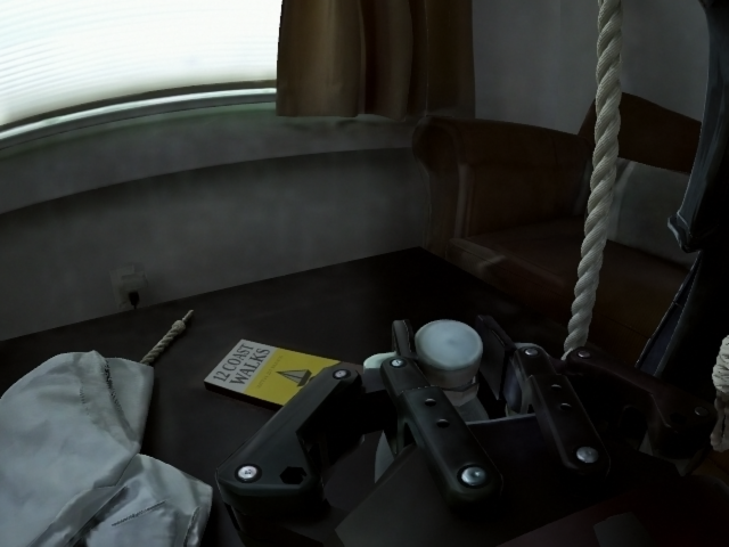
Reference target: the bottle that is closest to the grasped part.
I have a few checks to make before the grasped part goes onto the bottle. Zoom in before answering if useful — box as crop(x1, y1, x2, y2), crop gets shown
crop(370, 300, 500, 430)
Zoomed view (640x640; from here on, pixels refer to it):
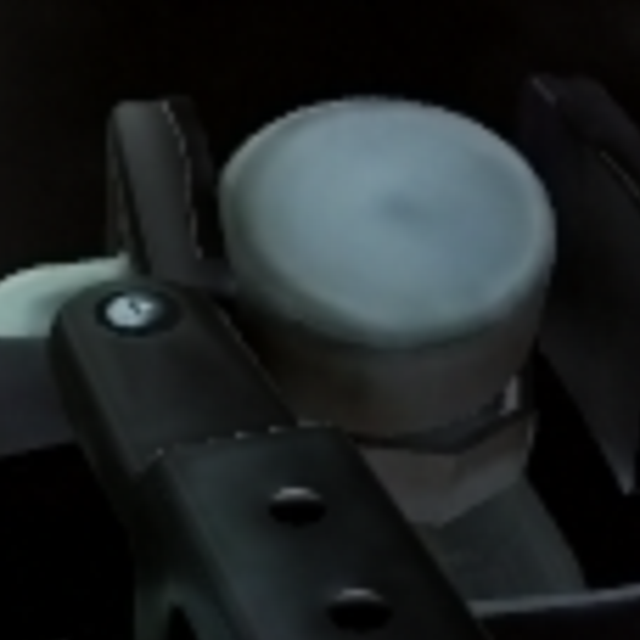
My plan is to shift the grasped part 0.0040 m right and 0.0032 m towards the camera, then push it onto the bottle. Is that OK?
Not yet. Tilt the grasped part's top 12° away from the camera, pivoting on its leading end. Then make that move, and slide it straight on.
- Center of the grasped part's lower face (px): [371, 302]
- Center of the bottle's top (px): [406, 362]
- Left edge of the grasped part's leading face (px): [207, 275]
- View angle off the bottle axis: 51°
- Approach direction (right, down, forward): [-0.01, 0.90, 0.43]
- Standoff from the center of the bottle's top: 0.0036 m
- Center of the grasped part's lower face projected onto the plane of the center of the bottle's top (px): [366, 333]
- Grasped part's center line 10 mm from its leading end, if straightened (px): [386, 210]
